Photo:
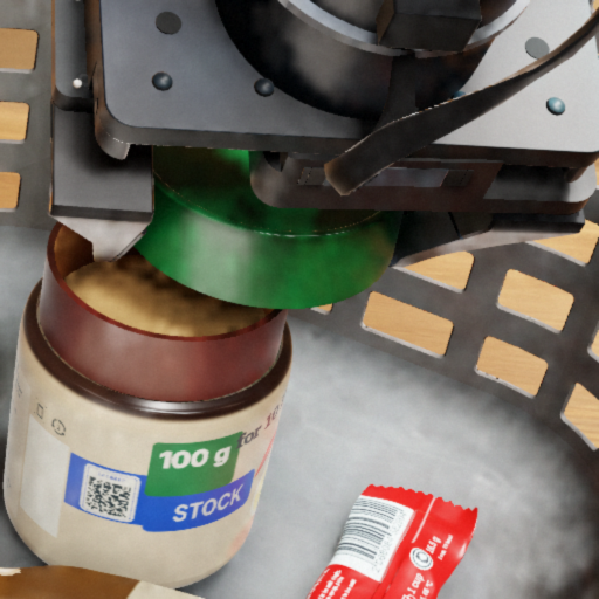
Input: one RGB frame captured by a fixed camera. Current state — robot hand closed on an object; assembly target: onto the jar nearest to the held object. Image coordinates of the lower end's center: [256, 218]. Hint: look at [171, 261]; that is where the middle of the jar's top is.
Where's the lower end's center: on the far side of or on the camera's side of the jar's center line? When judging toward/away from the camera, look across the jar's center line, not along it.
Far side

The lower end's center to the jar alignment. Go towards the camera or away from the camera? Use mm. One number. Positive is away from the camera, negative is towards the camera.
-9.3

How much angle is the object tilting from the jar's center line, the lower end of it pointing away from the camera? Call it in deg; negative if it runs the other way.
+1

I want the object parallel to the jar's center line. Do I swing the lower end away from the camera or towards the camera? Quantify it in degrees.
Towards, 1°

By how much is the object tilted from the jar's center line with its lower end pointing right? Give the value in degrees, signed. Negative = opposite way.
0
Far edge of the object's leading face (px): [269, 140]
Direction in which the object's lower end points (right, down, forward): [-0.18, 0.76, 0.62]

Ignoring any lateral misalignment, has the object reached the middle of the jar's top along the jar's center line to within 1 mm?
No
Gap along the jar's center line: 10.4 mm
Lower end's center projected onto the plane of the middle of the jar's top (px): [249, 253]
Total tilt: 1°
